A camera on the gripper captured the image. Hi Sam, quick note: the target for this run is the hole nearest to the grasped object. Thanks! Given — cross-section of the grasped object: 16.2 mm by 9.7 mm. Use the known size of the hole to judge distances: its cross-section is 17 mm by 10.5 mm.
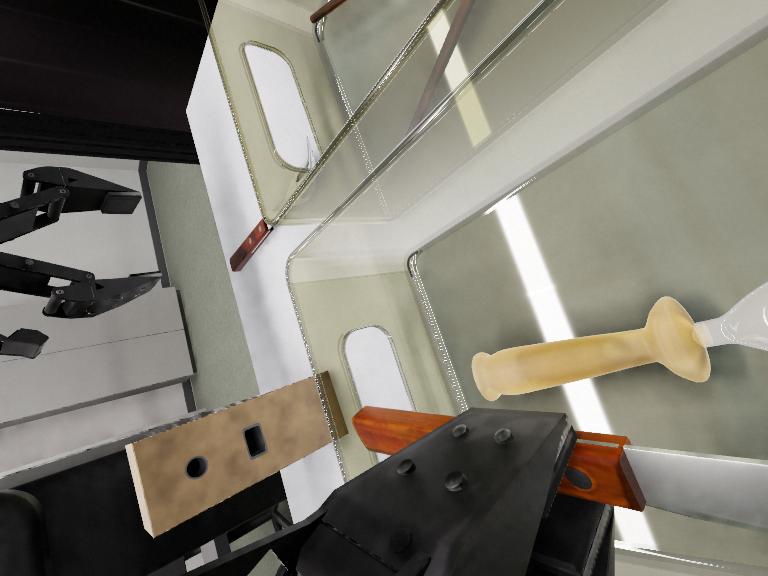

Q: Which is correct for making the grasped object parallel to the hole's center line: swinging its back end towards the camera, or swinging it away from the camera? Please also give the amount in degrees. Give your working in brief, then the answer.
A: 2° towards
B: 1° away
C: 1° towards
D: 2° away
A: Leading end at [365, 427]
50 mm back along its center line: [457, 443]
If it were straight, that would be at [457, 416]
The difference has a component of 3.3 px towards the camera
At about 2.24 px/mm, that's 3.3 / 2.24 = 1.5 mm
Its back end leans asin(1.5 / 50) = 2° that way, so its leading end points away from the camera
Answer: D
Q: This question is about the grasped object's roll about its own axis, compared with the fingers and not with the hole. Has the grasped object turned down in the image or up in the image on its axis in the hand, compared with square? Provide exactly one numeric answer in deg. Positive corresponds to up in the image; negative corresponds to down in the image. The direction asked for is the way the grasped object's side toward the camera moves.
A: 4
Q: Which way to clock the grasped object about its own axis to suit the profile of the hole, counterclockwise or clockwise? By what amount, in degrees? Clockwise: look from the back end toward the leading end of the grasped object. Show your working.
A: Across its leading end, its midline runs from [357, 435] to [374, 419]
Matched to the hole, that would run from [356, 432] to [375, 422]
So it's rolled about 16° counterclockwise
Answer: 16° clockwise
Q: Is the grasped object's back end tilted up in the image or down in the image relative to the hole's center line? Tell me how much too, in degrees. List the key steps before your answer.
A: Leading end at [365, 427]
50 mm back along its center line: [457, 443]
If it were straight, that would be at [457, 416]
The difference has a component of 26.7 px down in the image
At about 3.57 px/mm, that's 26.7 / 3.57 = 7.5 mm
Its back end leans asin(7.5 / 50) = 9° that way, so its leading end points up in the image
Answer: 9° down
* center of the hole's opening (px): [255, 440]
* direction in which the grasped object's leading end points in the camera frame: [-0.59, 0.21, 0.78]
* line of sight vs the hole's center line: 19°
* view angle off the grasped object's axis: 34°
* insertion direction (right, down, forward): [-0.60, 0.35, 0.72]
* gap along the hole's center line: 124.7 mm
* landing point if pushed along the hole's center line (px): [258, 440]
